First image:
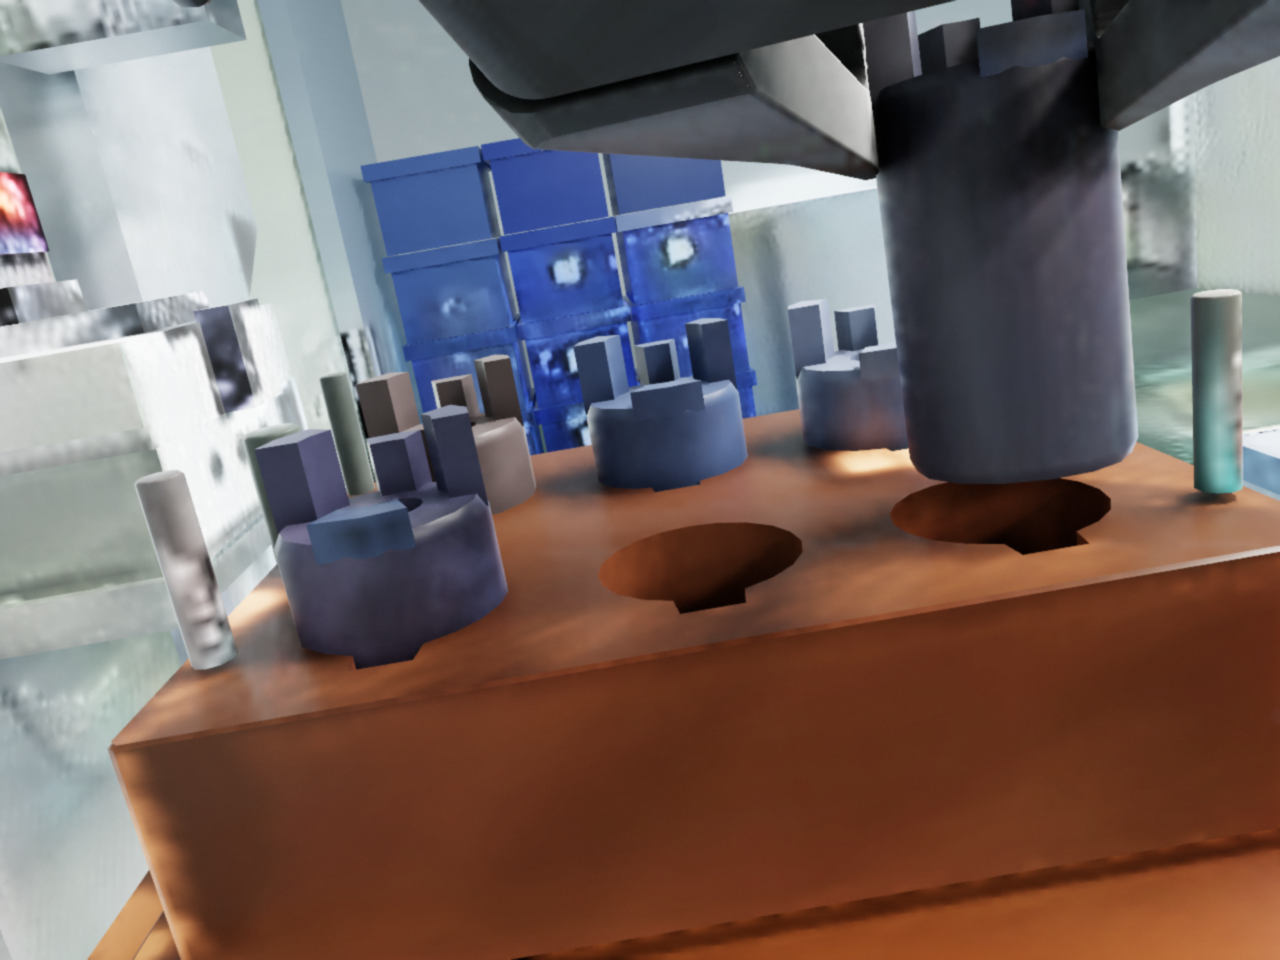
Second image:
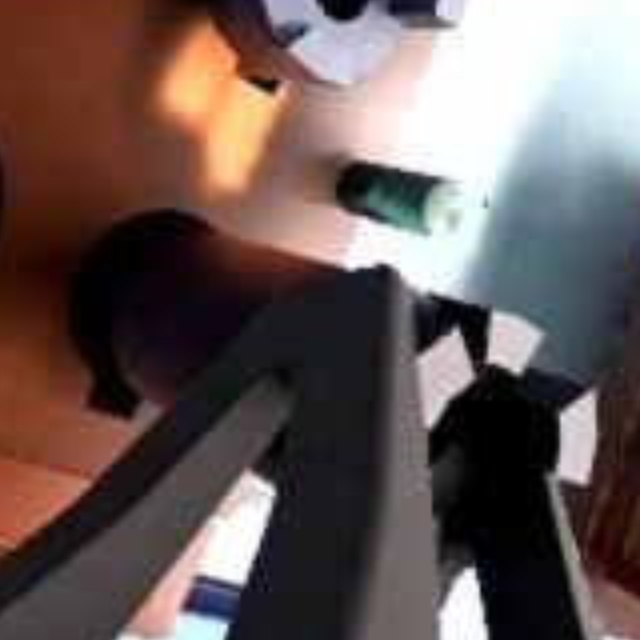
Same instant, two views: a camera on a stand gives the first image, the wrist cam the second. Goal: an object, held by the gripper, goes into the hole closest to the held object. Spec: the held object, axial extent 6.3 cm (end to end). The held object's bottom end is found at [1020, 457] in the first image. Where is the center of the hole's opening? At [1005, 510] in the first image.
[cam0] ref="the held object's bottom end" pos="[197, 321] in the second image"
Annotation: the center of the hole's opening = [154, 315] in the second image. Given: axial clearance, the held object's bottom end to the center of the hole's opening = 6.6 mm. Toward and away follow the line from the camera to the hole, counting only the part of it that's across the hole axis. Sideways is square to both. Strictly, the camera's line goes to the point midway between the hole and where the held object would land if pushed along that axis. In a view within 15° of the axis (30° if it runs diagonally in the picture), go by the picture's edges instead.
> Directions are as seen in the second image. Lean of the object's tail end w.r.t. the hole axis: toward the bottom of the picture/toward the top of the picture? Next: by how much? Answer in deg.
2 degrees up
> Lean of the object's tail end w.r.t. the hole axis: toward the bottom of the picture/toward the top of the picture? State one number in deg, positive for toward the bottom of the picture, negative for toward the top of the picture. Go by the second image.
-2
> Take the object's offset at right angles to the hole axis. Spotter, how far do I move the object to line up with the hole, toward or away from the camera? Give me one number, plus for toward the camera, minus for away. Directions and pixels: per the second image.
+3.2 mm
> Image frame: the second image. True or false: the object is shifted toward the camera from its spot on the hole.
False
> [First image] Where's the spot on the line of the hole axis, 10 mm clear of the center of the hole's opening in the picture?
[1000, 441]
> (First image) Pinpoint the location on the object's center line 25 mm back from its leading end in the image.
[1003, 277]
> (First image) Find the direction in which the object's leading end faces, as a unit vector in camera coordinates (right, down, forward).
[0.18, 0.96, 0.22]
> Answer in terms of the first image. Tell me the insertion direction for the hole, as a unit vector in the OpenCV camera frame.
[0.17, 0.95, 0.26]
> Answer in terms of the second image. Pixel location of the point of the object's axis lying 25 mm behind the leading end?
[285, 362]
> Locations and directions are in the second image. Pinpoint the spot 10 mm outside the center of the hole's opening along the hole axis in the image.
[182, 333]
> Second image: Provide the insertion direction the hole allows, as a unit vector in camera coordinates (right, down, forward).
[-0.49, -0.12, 0.86]
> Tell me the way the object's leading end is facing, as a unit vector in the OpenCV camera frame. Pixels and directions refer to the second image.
[-0.50, -0.08, 0.86]
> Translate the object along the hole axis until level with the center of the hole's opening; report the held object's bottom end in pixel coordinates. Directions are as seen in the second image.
[177, 310]
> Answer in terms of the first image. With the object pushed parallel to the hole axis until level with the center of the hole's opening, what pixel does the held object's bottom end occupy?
[1023, 501]
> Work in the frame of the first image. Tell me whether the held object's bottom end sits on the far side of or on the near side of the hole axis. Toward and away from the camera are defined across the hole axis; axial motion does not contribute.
far side
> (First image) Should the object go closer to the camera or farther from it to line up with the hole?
Closer
